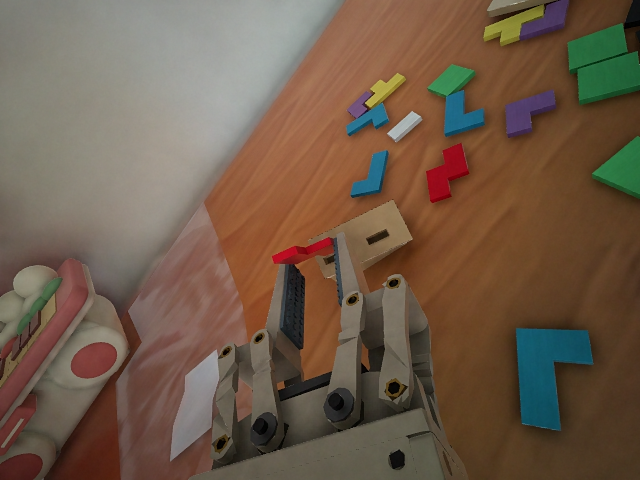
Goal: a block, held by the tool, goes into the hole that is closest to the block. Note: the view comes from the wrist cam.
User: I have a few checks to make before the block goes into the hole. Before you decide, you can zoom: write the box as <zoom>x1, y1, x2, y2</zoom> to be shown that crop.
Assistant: <zoom>290, 200, 390, 300</zoom>
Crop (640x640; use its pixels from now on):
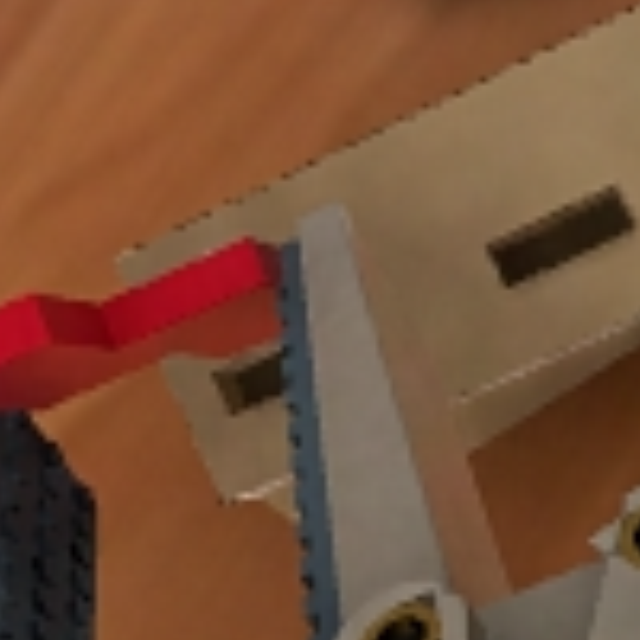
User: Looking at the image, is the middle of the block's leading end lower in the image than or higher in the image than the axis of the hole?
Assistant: higher
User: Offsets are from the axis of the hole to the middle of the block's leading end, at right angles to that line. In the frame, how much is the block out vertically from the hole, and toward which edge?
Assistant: 5 mm, toward the top edge
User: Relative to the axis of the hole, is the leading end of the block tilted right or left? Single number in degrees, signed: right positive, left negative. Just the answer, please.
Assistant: 7.8
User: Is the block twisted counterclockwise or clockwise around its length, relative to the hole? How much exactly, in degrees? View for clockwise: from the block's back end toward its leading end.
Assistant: clockwise, 2.7°
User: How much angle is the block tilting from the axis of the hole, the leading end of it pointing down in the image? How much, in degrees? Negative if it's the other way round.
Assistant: 1.5
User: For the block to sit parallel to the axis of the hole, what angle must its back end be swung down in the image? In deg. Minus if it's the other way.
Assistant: 1.5
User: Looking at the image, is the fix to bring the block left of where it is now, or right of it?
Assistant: The fix is to bring it left.
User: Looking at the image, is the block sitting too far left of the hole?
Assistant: No
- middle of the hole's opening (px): x=284, y=365
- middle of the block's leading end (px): x=280, y=312
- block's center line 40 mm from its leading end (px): x=142, y=283
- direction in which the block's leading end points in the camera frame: [0.33, 0.08, 0.94]
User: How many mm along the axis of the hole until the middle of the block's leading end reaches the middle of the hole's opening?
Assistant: Can't tell exactly when looking along the axis: about 2 to 27 mm. A look from the side would help.
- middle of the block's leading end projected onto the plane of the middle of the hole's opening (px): x=307, y=318
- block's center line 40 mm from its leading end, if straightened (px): x=205, y=295
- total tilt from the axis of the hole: 8.0°
